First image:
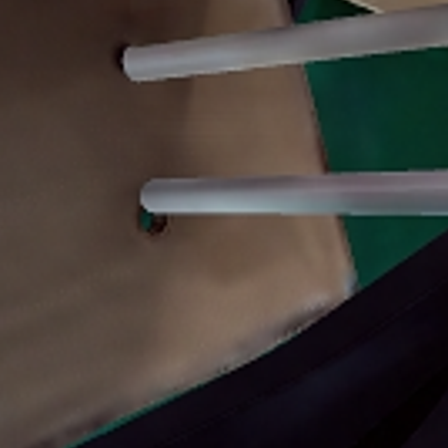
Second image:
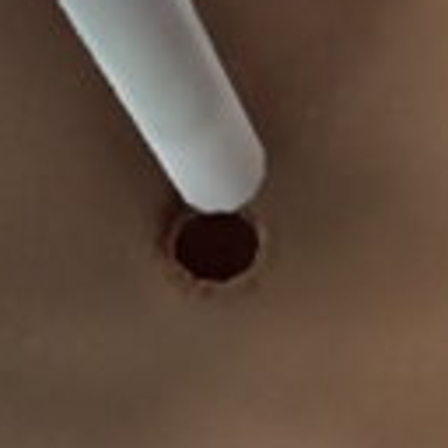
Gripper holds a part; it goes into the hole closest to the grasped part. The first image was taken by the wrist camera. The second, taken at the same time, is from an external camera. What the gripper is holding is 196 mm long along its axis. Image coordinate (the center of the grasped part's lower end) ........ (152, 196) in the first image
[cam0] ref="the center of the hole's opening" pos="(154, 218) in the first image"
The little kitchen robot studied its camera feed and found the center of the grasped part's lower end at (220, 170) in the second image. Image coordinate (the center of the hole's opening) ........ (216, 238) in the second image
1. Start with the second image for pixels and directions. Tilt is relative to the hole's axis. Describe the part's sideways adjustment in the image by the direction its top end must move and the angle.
Right, 7°
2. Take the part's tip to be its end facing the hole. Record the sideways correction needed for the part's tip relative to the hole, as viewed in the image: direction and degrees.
Left, 7°
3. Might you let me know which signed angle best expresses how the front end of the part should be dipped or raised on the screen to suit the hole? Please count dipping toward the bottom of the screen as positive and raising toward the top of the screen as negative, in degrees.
-2°
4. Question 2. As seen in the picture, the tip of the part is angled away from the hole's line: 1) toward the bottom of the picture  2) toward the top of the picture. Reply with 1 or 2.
1
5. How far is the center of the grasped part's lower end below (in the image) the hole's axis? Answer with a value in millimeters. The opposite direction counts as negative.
-3.4
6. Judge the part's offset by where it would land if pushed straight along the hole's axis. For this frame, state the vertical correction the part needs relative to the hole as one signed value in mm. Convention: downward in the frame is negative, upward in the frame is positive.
-3.4 mm
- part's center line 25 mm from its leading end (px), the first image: (239, 195)
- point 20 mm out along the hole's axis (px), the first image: (237, 219)
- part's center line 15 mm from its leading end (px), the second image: (176, 91)
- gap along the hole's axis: 0.8 mm
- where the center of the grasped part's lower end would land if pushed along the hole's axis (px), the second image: (220, 173)
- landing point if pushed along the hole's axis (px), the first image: (149, 196)
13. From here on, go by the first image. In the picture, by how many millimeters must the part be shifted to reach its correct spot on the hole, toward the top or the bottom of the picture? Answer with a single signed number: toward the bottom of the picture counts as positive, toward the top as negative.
+3.3 mm
